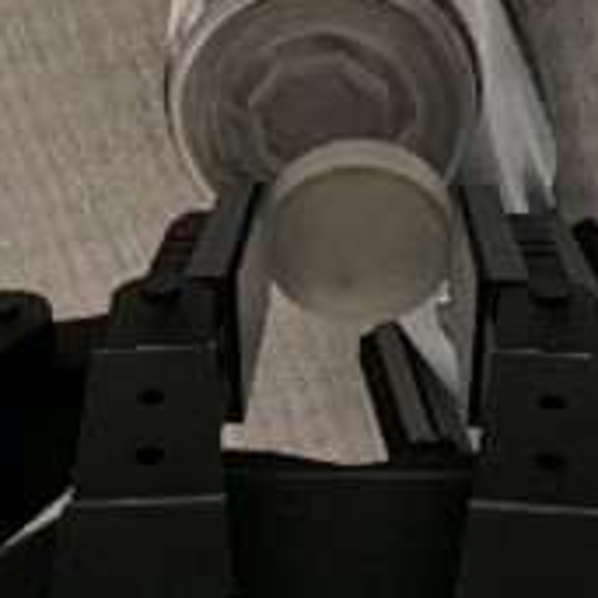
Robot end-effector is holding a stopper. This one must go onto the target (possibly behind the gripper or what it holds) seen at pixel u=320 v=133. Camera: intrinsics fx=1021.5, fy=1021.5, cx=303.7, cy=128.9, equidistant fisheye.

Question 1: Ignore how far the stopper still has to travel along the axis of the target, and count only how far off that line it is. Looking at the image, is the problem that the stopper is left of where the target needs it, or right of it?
It's right of it.
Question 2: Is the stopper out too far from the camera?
Yes
